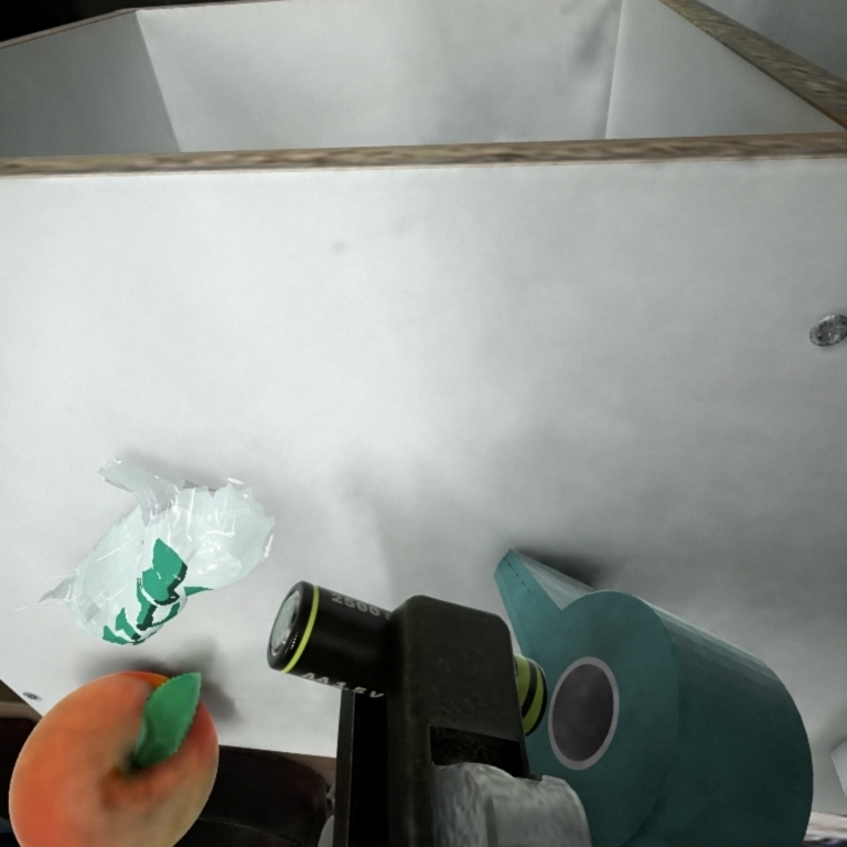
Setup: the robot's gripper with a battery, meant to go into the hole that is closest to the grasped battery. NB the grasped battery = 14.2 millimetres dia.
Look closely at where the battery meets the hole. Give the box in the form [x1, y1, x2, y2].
[330, 407, 770, 847]
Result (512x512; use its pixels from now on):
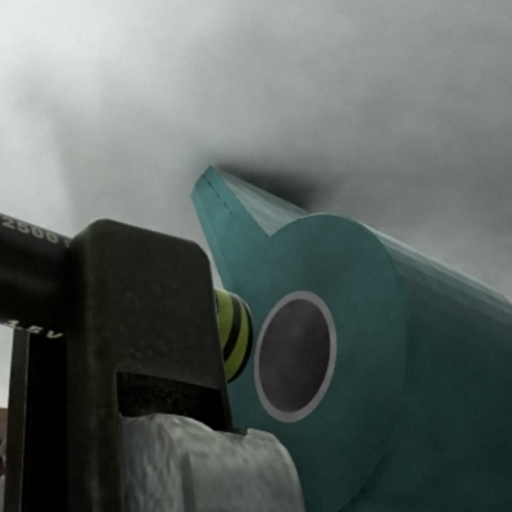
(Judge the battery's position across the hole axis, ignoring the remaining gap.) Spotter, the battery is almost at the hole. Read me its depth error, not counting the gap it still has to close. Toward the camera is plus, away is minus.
+1 mm
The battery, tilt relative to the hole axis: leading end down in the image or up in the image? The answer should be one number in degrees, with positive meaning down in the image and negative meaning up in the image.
-3
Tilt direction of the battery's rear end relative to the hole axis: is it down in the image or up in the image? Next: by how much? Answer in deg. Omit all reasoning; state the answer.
down, 3 degrees
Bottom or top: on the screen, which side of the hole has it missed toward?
bottom
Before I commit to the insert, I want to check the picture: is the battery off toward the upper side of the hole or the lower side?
It's off toward the lower side in the picture.
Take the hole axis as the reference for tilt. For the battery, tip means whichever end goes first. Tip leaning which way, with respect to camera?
Away from the camera.
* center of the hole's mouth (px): (292, 353)
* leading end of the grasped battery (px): (233, 341)
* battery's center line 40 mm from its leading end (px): (14, 271)
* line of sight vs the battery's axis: 52 degrees
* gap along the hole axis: 12 mm
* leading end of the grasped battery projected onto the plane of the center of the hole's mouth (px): (292, 365)
